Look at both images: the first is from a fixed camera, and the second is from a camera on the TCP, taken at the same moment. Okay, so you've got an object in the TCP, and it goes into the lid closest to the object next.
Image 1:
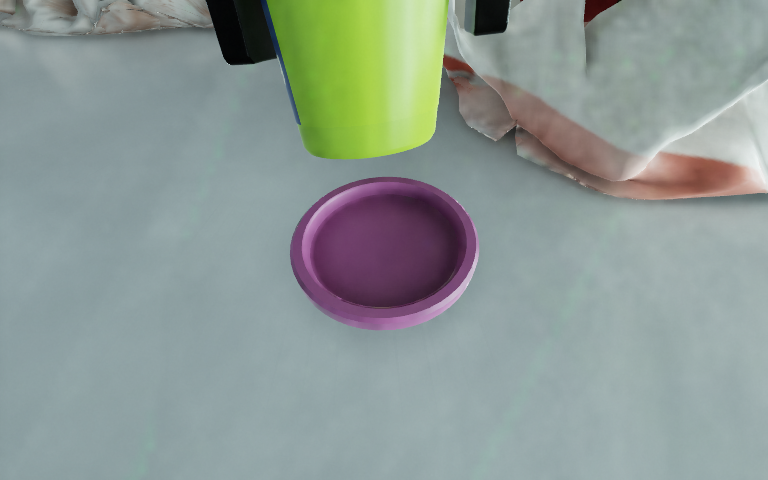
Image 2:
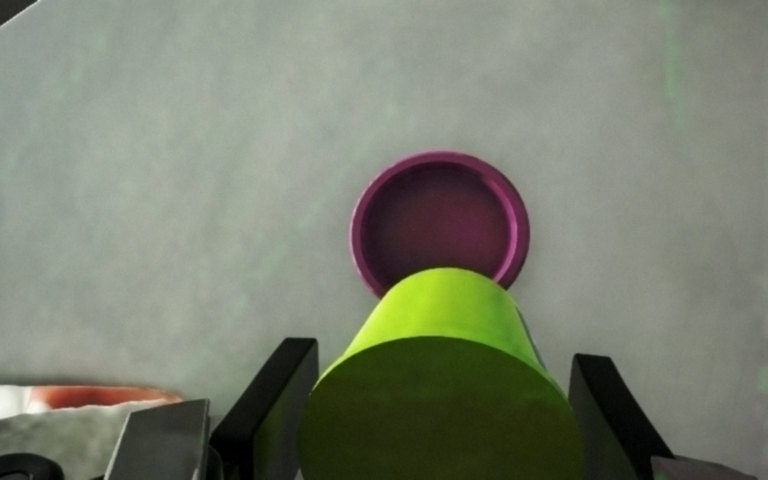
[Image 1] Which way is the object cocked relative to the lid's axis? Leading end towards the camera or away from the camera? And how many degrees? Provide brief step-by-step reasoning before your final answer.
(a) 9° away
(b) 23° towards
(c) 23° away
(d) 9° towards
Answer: If it were straight, the object would be seen about 53° from end-on
It's seen about 76° from end-on
Its rear end leans 76 - 53 = 23° away from the camera, so its leading end points towards the camera
So: b
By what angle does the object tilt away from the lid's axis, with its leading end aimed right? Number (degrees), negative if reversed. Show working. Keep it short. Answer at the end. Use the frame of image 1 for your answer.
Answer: Leading end at x=369, y=139
30 mm back along its center line: x=353, y=12
If it were straight, that would be at x=357, y=20
The difference has a component of 4.2 px left
At about 4.43 px/mm, that's 4.2 / 4.43 = 0.9 mm
Its rear end leans asin(0.9 / 30) = 2° that way, so its leading end points right
So: 2
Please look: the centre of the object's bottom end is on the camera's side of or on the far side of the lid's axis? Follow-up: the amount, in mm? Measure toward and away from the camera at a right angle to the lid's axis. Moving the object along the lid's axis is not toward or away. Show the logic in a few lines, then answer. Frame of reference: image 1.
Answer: Leading end at x=369, y=139, lid at x=383, y=236
Gap along the axis ≈ 11.3 mm
Pushed straight in, it lands at x=372, y=169
Its miss has a component of 67.6 px away from the camera
Scale that way ≈ 2.51 px/mm
Offset = 67.6 / 2.51 = 26.9 mm
So: 26.9 mm to the far side
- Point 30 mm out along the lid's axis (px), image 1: x=375, y=145
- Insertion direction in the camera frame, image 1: [0.05, 0.58, 0.82]
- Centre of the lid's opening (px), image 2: x=436, y=233
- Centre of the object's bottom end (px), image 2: x=447, y=332
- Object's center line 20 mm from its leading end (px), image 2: x=446, y=373
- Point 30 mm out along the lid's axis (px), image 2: x=422, y=216
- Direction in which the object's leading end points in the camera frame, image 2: [0.12, -0.27, 0.95]
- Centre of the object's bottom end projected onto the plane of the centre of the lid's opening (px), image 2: x=450, y=329
